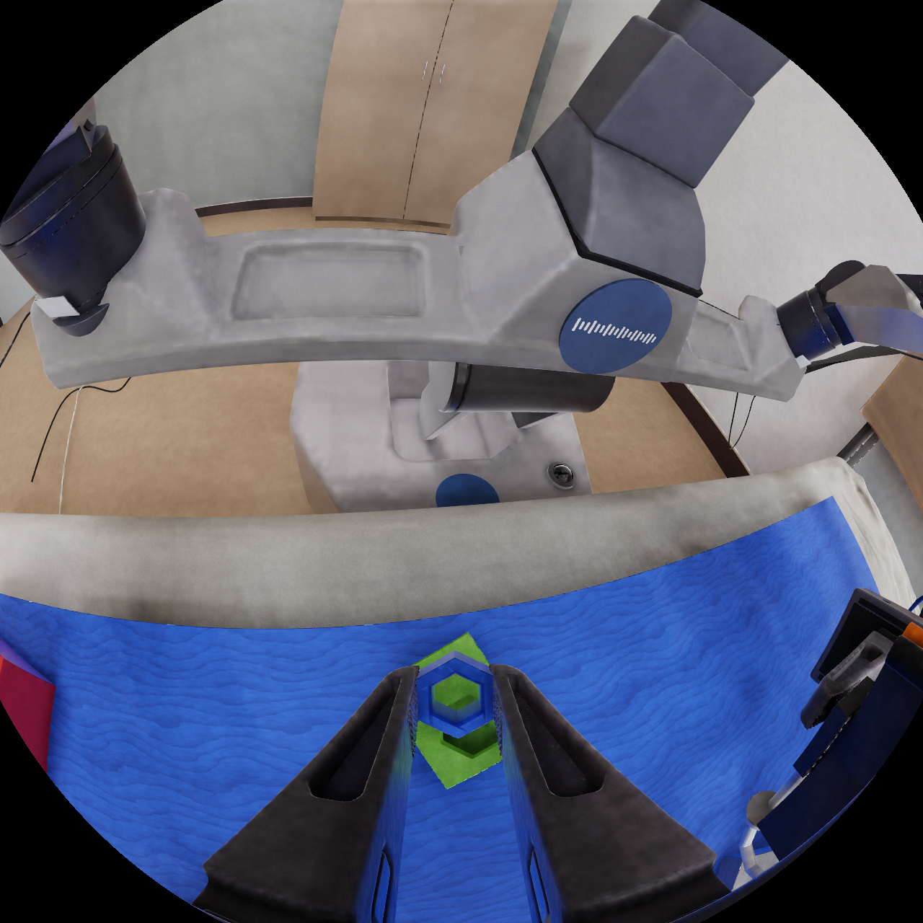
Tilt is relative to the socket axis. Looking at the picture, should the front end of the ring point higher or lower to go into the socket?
lower
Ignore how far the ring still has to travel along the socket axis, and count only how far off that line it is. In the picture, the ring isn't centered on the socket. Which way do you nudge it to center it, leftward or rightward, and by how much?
Rightward, 1.9 mm
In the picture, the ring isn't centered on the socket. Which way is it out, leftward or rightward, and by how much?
Leftward, 1.9 mm
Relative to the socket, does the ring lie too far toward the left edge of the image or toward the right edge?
It lies too far toward the left edge.
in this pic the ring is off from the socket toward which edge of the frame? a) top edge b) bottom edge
a
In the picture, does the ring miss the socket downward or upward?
It misses upward in the picture.
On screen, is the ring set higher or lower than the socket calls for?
higher
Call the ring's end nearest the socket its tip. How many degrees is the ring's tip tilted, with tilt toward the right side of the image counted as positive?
-6°
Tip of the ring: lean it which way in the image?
Right
